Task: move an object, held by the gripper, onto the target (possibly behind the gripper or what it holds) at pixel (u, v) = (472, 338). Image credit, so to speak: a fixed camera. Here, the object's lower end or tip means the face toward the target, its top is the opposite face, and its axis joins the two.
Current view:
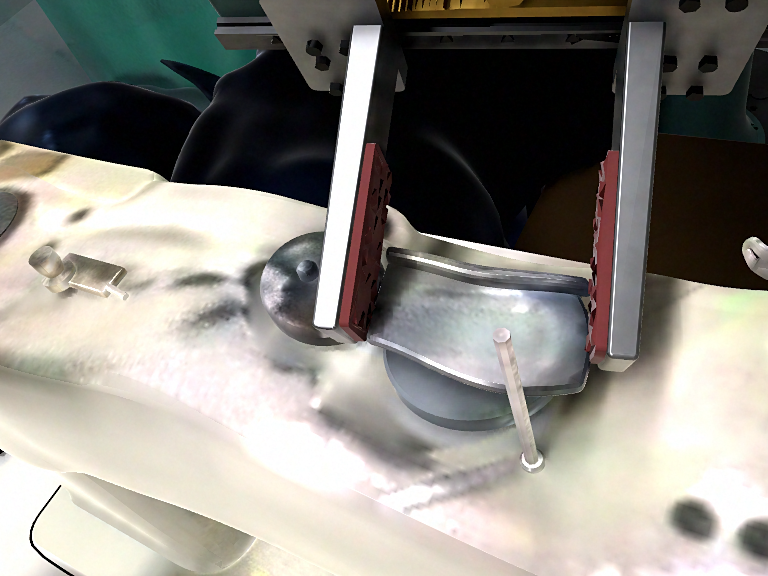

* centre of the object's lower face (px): (472, 325)
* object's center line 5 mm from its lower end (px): (472, 310)
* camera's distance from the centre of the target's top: 14.8 cm
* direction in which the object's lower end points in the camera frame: [0.11, 0.71, 0.70]
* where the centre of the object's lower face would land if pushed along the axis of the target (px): (476, 338)
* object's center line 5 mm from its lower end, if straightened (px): (469, 312)
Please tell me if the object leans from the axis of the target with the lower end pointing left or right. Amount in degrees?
9.2° left
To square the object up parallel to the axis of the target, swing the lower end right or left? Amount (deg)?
9.2° right
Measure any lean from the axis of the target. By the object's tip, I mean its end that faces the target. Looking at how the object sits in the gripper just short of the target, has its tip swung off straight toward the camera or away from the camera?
Its tip has swung 5.1° toward the camera.
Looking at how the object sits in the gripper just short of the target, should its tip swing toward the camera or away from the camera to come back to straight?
Its tip should swing 5.1° away from the camera.
